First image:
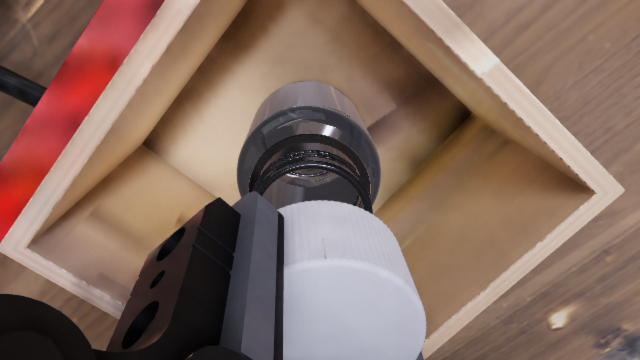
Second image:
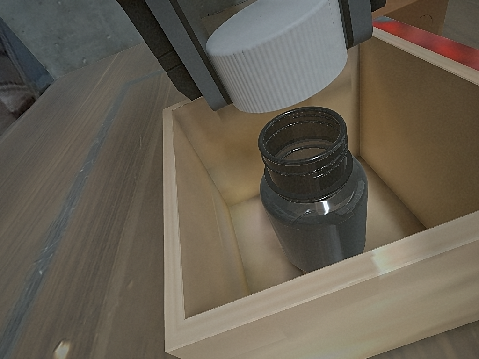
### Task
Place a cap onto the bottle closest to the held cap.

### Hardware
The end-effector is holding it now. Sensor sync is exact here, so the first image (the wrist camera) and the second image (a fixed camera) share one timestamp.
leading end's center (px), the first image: (316, 274)
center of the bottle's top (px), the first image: (311, 220)
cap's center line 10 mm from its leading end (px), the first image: (320, 308)
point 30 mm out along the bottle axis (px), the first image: (314, 292)
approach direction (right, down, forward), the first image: [-0.04, -0.38, 0.92]
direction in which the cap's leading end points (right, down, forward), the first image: [-0.09, -0.47, 0.88]
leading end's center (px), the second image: (284, 75)
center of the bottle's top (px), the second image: (299, 131)
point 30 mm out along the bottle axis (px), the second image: (283, 52)
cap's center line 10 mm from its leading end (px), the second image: (274, 44)
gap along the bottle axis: 22.9 mm
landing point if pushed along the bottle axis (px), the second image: (297, 132)
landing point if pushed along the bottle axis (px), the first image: (313, 222)
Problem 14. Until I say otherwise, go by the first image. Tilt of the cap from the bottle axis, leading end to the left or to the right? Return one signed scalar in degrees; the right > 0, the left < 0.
-3
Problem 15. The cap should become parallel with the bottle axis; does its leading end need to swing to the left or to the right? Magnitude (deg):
right, 3 deg
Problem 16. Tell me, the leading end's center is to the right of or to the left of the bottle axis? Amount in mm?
right, 0.7 mm
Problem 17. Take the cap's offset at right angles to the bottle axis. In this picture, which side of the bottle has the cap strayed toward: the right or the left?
It has strayed toward the right.
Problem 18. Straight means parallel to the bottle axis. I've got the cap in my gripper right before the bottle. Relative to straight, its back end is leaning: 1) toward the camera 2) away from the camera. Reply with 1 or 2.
2
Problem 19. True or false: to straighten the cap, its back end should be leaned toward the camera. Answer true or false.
true
